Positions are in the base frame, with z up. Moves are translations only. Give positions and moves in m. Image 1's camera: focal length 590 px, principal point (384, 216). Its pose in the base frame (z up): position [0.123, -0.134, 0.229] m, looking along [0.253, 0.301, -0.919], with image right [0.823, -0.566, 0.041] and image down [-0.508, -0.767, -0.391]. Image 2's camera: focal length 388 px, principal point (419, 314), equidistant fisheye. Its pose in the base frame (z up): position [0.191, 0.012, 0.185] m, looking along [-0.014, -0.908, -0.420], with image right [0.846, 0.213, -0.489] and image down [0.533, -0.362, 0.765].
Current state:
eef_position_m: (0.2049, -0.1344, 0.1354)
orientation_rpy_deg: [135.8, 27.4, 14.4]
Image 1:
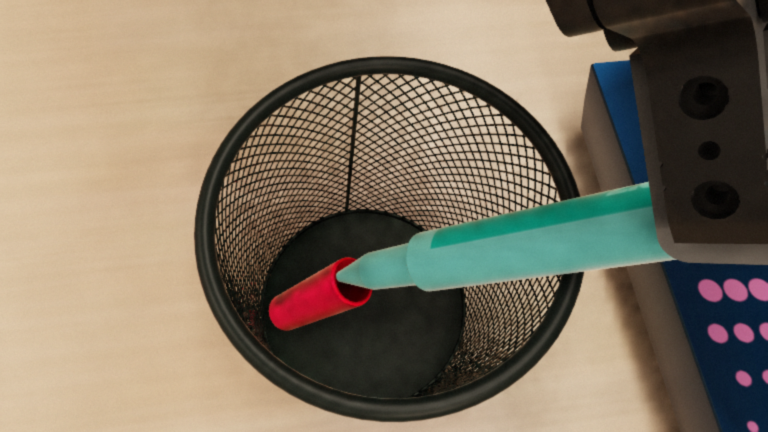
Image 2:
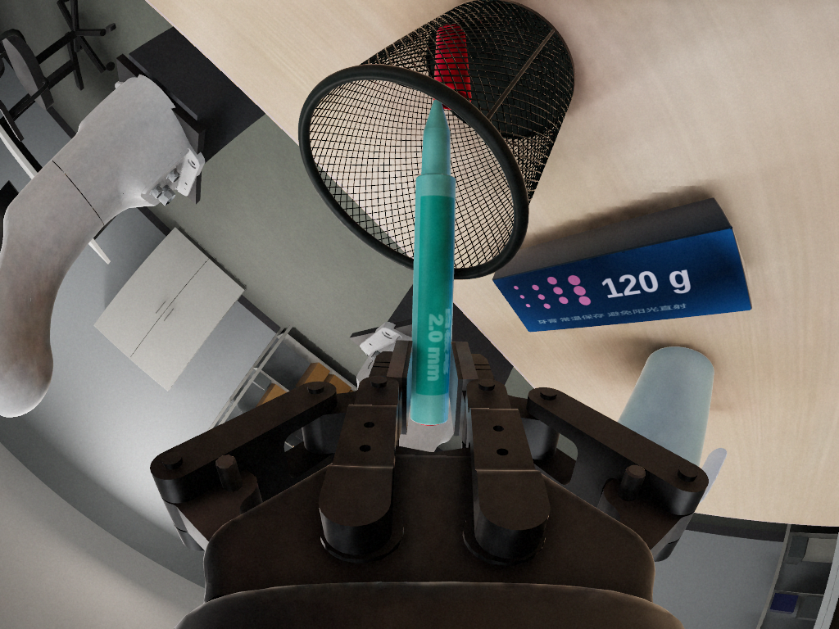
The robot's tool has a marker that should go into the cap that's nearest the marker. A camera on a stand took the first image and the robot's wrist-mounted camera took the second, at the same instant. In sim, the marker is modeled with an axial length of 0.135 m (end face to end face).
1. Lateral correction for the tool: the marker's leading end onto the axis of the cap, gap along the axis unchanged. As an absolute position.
(0.2108, -0.1371, 0.1306)
